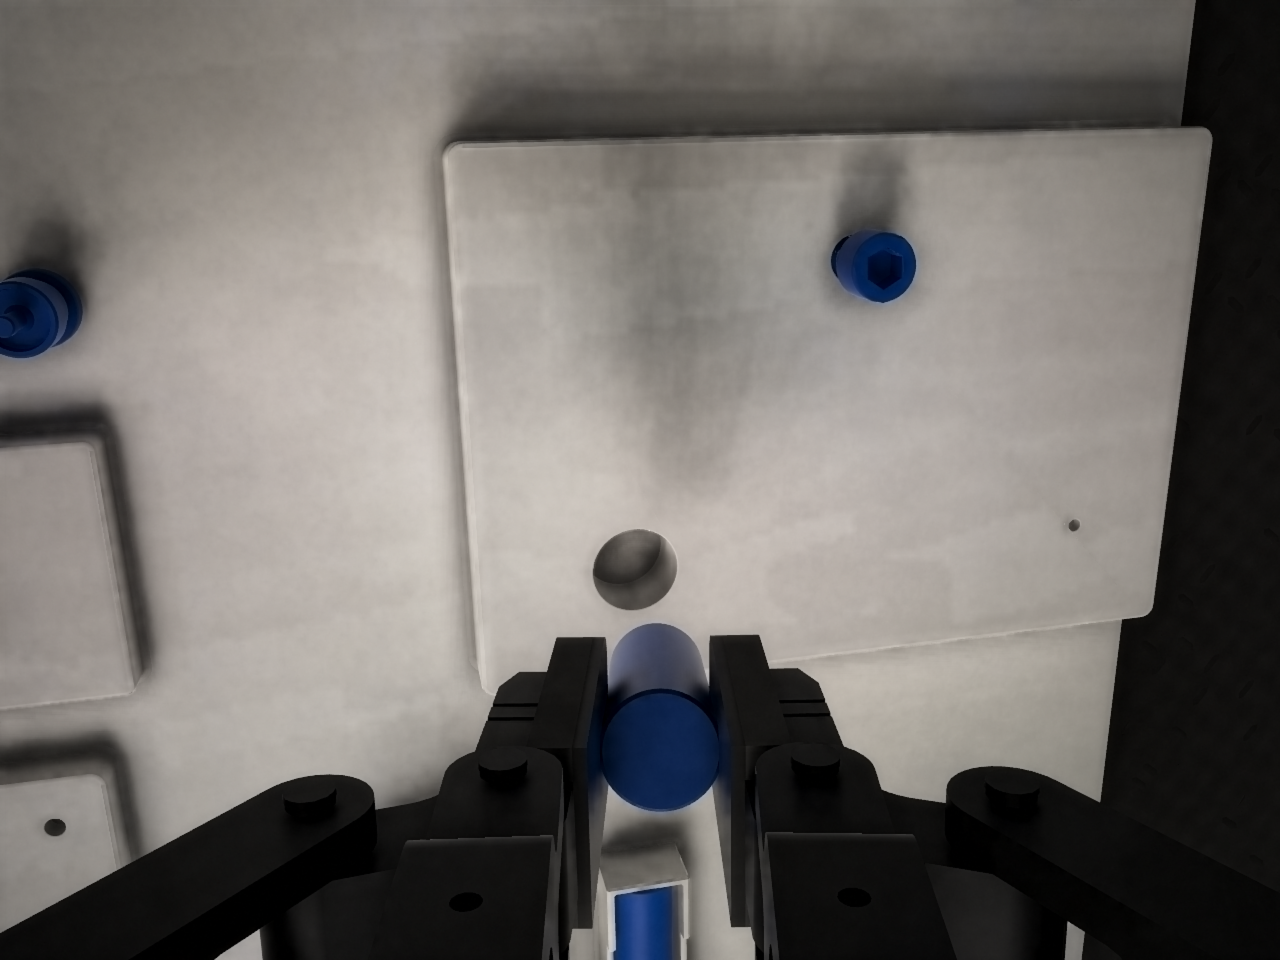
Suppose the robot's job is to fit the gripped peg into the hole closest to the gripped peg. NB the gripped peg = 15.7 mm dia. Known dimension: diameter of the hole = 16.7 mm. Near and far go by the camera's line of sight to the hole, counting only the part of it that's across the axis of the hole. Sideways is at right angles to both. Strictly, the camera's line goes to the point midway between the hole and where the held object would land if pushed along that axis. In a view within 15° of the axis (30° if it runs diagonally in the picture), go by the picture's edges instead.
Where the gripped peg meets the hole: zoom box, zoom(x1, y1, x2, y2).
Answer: zoom(320, 430, 850, 960)
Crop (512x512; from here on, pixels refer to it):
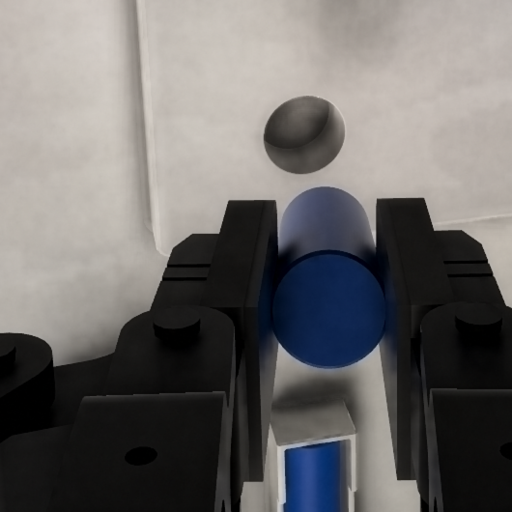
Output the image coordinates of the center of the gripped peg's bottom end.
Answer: (324, 230)
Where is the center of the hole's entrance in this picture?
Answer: (304, 135)
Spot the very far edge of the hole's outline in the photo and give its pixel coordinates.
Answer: (323, 168)
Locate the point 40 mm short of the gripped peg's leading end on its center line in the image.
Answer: (328, 291)
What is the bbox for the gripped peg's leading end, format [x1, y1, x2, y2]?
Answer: [279, 186, 369, 275]
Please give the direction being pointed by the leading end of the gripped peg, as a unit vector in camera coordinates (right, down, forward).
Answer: [0.00, -0.04, 1.00]
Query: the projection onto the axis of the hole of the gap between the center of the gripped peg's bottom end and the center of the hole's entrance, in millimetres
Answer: 34 mm
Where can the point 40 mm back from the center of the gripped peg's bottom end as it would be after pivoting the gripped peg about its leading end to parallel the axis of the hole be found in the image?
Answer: (391, 356)
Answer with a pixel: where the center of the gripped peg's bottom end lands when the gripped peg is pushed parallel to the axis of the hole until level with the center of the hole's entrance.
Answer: (286, 157)
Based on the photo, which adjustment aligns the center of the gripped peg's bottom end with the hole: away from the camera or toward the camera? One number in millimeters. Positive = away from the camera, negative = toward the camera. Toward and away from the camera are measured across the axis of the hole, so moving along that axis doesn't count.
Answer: -2
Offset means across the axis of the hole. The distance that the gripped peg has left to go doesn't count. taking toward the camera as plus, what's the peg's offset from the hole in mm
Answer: -2 mm
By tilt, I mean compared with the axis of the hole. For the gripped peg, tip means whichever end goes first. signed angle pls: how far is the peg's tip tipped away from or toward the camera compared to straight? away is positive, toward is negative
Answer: +19°
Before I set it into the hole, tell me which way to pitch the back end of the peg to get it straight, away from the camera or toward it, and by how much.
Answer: Away from the camera by 19°
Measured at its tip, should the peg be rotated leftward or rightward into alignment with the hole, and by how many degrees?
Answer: Leftward, 5°
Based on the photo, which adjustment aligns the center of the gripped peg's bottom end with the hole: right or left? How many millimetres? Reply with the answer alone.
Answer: right, 5 mm
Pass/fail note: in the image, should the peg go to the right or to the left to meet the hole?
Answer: To the right
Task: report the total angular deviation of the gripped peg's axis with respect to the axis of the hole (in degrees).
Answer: 19°
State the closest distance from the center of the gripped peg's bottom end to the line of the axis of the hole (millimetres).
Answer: 6 mm
